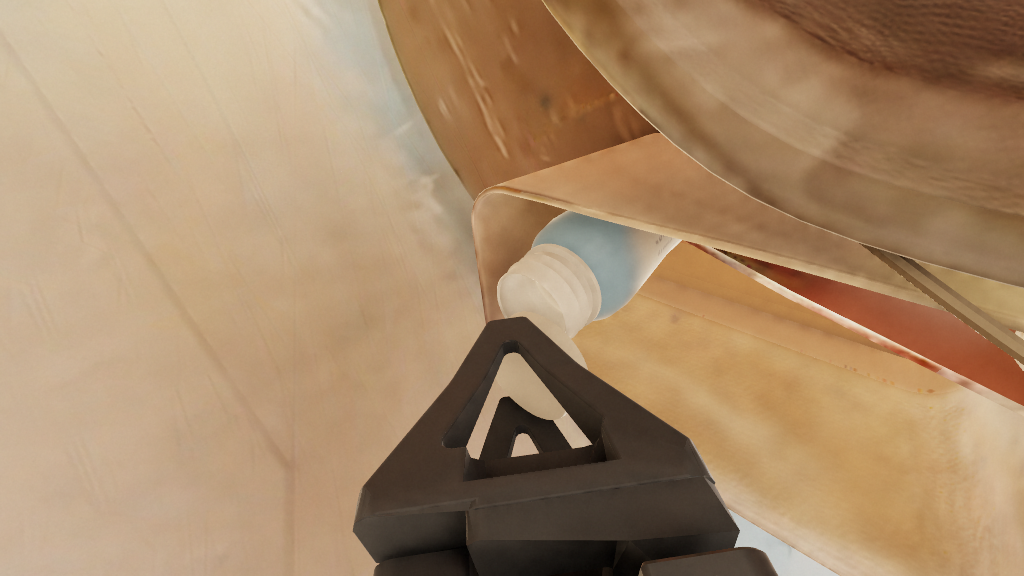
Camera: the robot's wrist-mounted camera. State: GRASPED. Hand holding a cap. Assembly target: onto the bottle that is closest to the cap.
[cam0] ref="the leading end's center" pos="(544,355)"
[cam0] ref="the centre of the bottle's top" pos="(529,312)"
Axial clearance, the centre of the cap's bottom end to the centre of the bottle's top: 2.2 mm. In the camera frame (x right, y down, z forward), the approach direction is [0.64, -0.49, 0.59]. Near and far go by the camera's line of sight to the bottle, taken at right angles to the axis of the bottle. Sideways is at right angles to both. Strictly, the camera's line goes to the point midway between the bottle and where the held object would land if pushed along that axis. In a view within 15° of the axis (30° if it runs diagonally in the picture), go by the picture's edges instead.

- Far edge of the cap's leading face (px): (525,371)
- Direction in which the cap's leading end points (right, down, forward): [0.66, -0.49, 0.57]
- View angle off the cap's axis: 58°
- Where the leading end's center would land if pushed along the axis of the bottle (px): (548,352)

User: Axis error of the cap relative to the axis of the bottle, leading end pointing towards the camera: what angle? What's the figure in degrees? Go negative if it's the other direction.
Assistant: 2

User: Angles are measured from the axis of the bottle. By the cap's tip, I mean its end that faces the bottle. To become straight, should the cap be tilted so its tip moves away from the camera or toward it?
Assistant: It should be tilted so its tip moves away from the camera.
